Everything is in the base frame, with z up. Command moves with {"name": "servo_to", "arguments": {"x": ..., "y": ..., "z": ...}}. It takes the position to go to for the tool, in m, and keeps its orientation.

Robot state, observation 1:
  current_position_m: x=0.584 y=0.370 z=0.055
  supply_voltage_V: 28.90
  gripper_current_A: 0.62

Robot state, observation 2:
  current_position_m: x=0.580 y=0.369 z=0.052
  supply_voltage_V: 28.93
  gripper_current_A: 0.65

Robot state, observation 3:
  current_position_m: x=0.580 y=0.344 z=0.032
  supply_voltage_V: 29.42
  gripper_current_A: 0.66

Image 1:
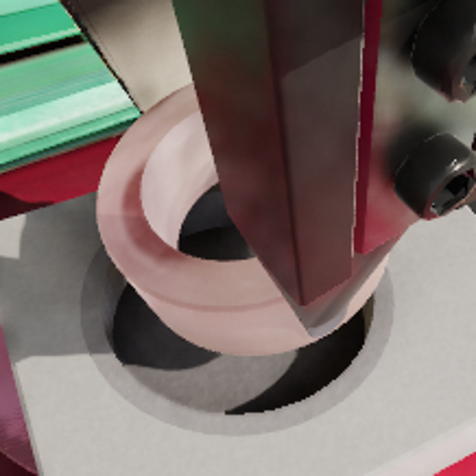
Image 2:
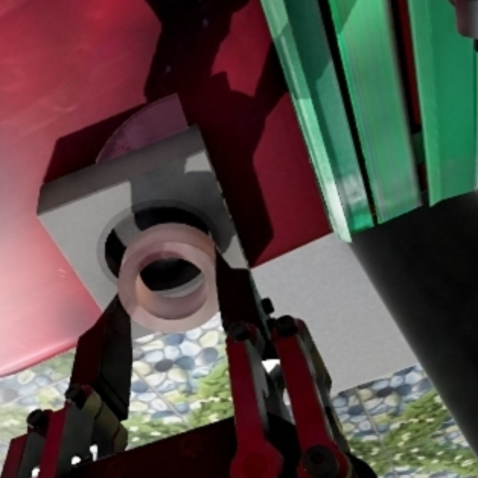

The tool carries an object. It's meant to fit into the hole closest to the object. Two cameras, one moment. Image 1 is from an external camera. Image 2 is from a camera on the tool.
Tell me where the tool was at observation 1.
x=0.584 y=0.370 z=0.055
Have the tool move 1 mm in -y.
{"name": "servo_to", "arguments": {"x": 0.580, "y": 0.343, "z": 0.032}}
